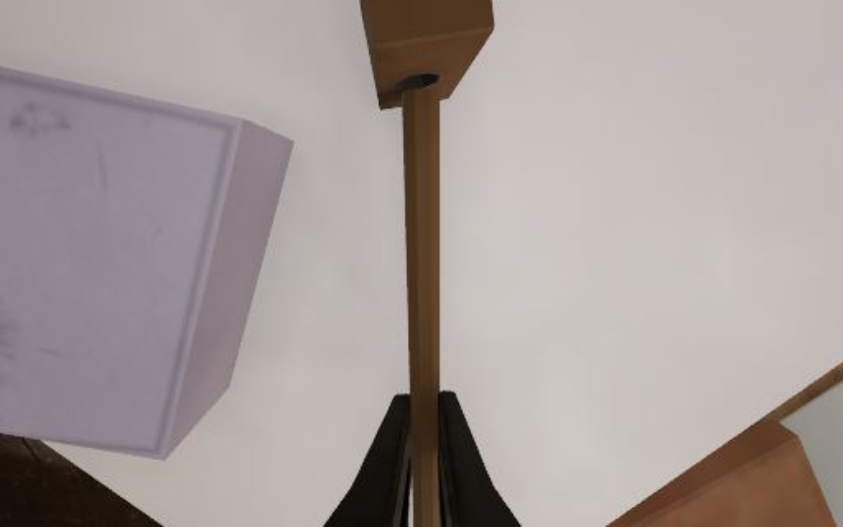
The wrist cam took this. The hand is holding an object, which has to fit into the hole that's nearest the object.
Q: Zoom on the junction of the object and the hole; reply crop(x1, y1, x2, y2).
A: crop(380, 30, 550, 200)
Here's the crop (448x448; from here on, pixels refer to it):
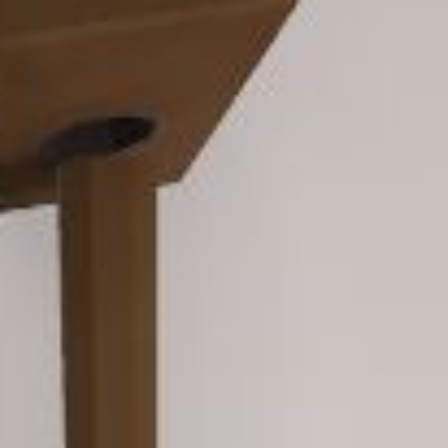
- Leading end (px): (106, 168)
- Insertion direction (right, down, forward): [-0.18, -0.96, -0.23]
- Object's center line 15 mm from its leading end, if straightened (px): (135, 346)
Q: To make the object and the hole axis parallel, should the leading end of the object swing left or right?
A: Left
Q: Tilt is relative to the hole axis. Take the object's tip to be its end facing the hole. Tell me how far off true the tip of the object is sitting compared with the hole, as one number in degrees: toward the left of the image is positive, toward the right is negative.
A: -9°
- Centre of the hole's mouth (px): (97, 139)
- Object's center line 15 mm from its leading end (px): (108, 348)
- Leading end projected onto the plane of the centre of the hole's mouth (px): (102, 144)
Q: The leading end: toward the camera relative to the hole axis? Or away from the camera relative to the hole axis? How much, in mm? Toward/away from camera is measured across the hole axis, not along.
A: Away, 1.7 mm
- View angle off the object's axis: 76°
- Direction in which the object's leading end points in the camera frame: [-0.01, -0.97, -0.24]
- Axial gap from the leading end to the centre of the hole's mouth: 2.0 mm
